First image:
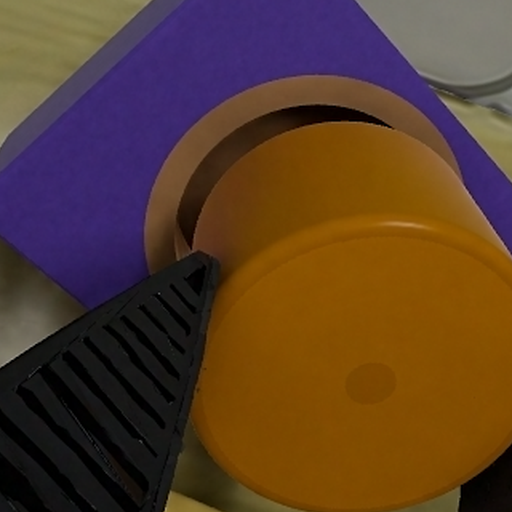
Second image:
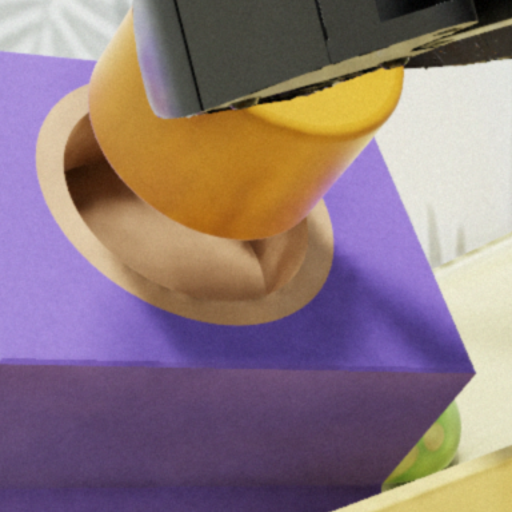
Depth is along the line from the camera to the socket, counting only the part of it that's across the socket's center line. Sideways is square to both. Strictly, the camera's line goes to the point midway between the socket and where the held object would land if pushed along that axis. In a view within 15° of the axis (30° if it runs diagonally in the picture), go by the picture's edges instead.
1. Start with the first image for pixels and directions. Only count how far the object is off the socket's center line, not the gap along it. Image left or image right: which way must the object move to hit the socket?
Image left
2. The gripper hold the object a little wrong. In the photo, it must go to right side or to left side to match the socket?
Left side
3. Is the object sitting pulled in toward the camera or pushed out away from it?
Pulled in toward the camera, 2.7 mm.
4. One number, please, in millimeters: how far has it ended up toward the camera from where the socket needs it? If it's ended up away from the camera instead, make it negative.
+2.7 mm
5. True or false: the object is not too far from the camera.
True
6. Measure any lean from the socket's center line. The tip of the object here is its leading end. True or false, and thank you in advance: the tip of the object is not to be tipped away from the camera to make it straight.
False
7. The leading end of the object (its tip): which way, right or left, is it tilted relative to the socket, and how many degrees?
Right, 5°
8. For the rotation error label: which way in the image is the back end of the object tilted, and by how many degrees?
Left, 5°
